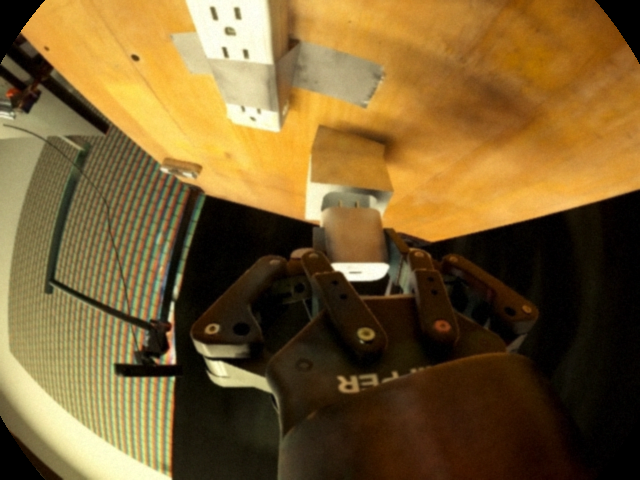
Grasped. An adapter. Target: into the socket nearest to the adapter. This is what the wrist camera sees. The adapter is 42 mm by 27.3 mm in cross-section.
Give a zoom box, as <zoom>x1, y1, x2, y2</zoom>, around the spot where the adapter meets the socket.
<zoom>280, 150, 430, 300</zoom>
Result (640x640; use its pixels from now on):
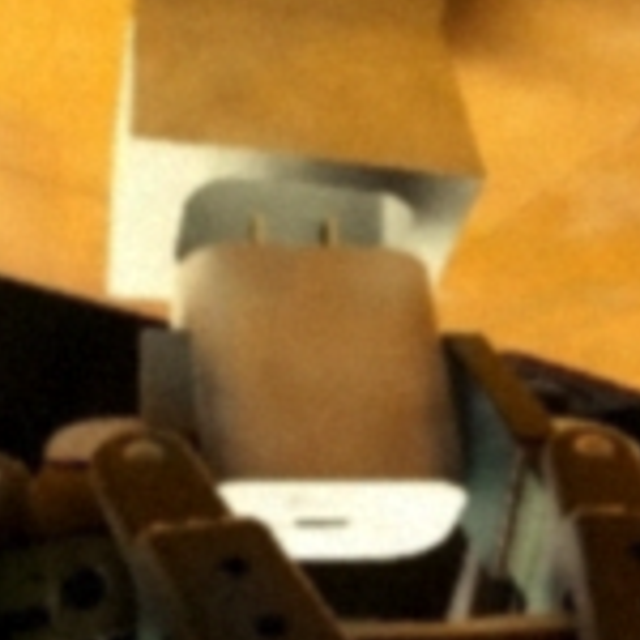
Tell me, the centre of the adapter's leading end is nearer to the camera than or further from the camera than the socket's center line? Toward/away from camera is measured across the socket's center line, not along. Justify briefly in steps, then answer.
Leading end at (290, 220), socket at (293, 240)
Gap along the axis ≈ 4.1 mm
Pushed straight in, it lands at (288, 204)
Its miss has a component of 35.8 px nearer to the camera
Scale that way ≈ 3.89 px/mm
Offset = 35.8 / 3.89 = 9.2 mm
Answer: Nearer
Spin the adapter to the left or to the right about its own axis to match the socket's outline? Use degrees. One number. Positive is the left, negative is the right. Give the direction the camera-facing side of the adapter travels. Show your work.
Across its leading end, its midline runs from (250, 219) to (330, 222)
Matched to the socket, that would run from (250, 217) to (329, 224)
So it's rolled about 4° to the left
Answer: -4
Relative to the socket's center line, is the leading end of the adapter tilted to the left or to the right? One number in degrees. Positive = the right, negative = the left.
0
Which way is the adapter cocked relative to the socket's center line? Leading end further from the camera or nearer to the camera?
Nearer
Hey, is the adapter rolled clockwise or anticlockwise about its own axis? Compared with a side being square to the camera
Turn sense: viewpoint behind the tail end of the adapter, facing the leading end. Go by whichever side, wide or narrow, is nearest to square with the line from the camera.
Clockwise
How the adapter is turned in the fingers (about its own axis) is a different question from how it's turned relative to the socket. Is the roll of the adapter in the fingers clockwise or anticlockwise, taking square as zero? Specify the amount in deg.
1 degree clockwise
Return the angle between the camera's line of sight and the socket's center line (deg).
46
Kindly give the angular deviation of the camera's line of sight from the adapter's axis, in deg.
50
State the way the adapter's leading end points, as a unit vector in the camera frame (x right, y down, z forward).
[-0.02, -0.85, 0.52]
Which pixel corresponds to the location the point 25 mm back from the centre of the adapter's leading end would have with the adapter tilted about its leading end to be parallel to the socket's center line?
(302, 330)
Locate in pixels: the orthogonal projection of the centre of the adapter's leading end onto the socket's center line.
(295, 256)
